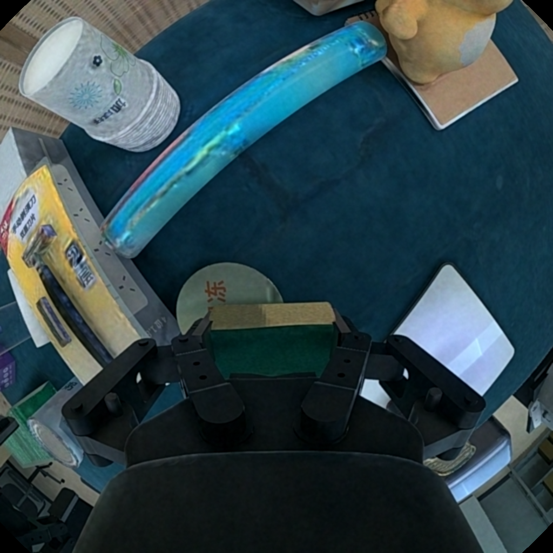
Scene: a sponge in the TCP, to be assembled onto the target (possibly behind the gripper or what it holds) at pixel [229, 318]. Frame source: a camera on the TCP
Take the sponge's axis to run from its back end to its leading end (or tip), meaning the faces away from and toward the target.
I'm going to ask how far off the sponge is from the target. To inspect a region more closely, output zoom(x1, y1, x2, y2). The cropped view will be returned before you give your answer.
zoom(100, 190, 440, 530)
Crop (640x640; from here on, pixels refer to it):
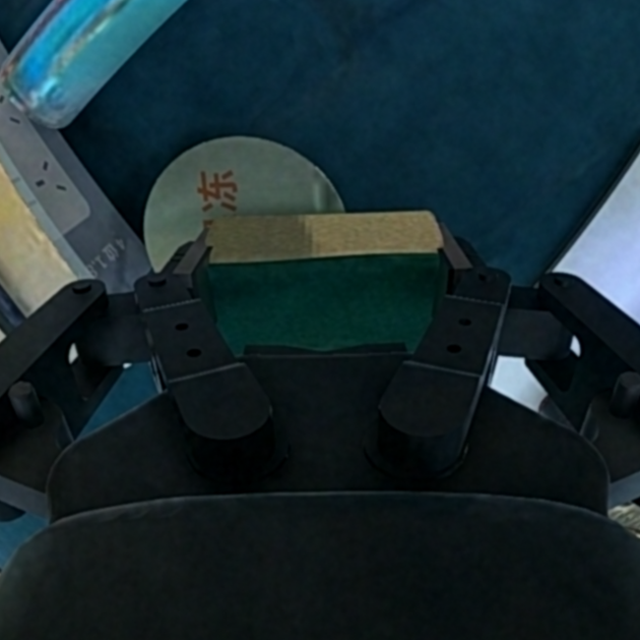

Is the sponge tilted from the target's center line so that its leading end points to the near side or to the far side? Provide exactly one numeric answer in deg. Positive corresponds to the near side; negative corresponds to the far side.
12

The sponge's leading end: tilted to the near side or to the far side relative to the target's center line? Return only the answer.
Near side

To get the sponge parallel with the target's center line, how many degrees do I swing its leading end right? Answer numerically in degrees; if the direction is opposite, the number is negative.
4

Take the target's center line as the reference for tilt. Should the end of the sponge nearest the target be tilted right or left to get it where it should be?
right

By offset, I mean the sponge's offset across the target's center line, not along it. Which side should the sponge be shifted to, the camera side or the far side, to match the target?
The camera side, 26.6 mm.

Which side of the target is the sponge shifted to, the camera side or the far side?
The far side, 26.6 mm.

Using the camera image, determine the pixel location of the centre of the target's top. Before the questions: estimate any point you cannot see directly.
(243, 242)

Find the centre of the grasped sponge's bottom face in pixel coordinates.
(330, 335)

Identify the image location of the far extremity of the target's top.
(231, 330)

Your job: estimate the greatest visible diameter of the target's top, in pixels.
210 px

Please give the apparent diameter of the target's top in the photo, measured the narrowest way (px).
190 px

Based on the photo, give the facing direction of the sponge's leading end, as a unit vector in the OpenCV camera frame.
[-0.03, -0.42, 0.91]

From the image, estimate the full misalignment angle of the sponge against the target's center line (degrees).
12°
